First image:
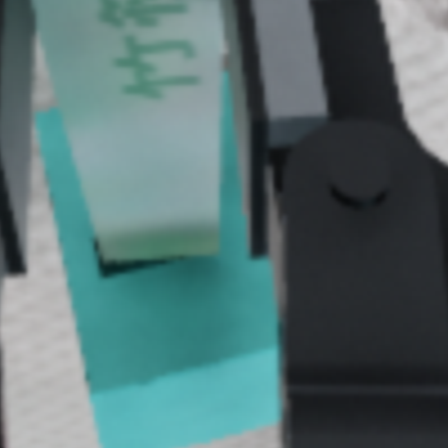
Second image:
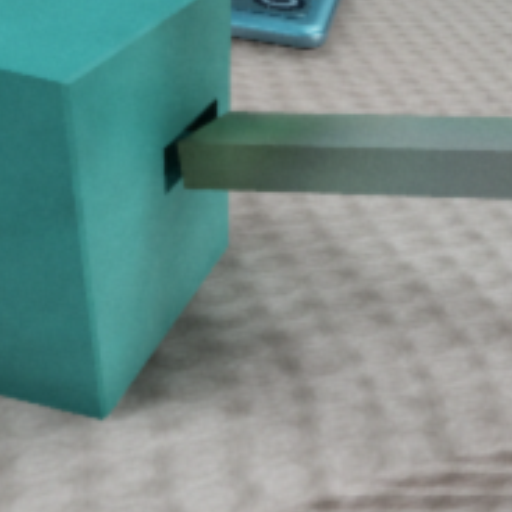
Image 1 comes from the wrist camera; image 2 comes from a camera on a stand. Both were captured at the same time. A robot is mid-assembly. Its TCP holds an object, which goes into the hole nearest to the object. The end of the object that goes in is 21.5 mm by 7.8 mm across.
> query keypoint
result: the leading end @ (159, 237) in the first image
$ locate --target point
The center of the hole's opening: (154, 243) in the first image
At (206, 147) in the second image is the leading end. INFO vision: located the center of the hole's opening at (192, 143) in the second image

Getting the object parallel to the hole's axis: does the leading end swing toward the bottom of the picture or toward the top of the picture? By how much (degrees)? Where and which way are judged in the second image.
11 degrees up
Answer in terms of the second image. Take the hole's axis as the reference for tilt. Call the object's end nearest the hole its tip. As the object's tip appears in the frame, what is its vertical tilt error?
Tip tilted down
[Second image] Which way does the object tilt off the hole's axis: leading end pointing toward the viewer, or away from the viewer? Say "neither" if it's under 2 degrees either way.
Away
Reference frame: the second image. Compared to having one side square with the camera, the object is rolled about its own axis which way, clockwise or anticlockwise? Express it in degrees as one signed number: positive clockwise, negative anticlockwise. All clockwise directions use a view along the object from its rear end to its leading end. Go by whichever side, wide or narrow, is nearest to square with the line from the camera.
-17
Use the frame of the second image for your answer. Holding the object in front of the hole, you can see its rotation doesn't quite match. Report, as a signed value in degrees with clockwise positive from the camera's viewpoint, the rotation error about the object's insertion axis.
+10 degrees
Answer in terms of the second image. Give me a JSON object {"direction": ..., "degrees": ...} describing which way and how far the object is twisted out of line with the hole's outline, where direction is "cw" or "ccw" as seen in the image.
{"direction": "cw", "degrees": 10}
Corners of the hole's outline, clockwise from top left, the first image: (92, 236), (206, 209), (217, 250), (101, 279)
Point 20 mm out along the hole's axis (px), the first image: (150, 195)
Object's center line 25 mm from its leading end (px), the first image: (155, 203)
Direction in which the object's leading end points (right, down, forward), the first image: [-0.01, 0.46, 0.89]
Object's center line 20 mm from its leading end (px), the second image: (319, 150)
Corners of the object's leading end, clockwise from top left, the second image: (177, 142), (226, 110), (232, 152), (184, 189)
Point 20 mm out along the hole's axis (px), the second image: (303, 168)
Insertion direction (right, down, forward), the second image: [-0.97, -0.23, 0.03]
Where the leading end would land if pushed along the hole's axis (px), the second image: (190, 144)
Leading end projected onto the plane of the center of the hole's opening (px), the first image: (160, 244)
